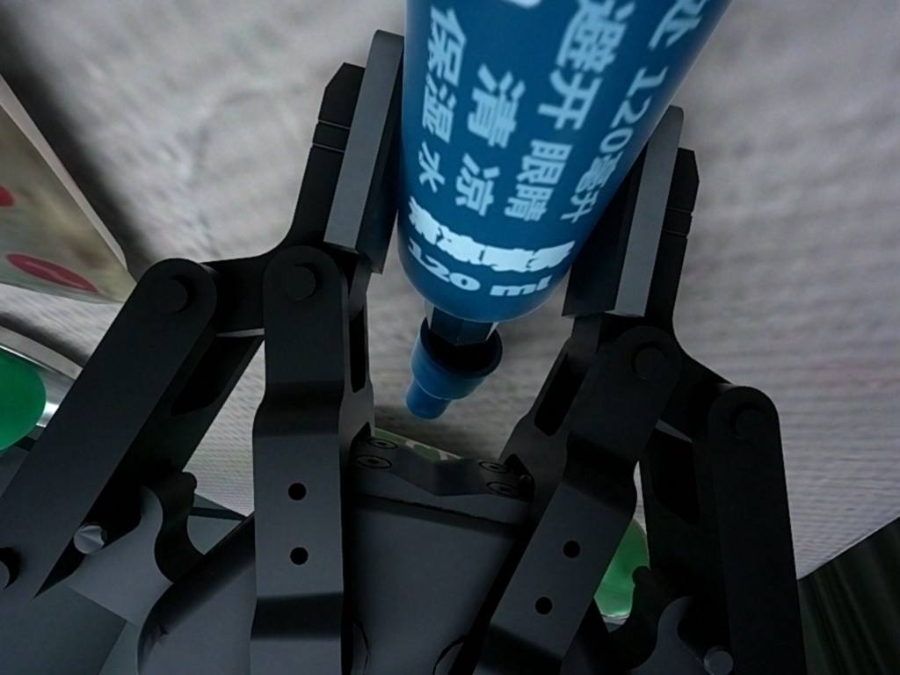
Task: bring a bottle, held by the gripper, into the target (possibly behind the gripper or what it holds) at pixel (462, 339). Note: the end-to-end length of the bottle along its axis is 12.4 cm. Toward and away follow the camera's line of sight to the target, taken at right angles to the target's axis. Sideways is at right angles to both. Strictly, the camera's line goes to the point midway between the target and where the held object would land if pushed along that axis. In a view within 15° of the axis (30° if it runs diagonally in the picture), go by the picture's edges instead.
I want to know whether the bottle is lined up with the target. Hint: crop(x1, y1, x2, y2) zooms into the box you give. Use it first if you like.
crop(350, 40, 740, 430)
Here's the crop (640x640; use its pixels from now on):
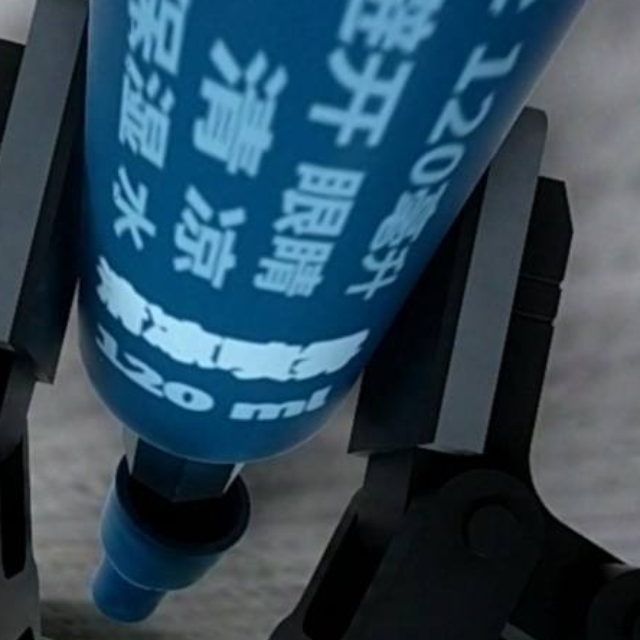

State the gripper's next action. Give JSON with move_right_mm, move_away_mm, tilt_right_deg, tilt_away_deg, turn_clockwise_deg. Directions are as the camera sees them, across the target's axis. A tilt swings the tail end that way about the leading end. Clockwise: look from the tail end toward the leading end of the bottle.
{"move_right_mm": 4.2, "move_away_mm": 2.4, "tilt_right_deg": 7, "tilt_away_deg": 9, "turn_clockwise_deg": 0}

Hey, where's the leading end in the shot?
[183, 449]

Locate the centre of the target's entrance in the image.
[185, 491]

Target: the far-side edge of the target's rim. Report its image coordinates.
[207, 452]

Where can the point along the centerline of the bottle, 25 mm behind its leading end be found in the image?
[212, 353]

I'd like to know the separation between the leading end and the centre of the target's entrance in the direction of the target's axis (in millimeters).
12.6

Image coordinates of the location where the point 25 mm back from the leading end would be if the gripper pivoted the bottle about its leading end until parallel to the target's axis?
[239, 347]
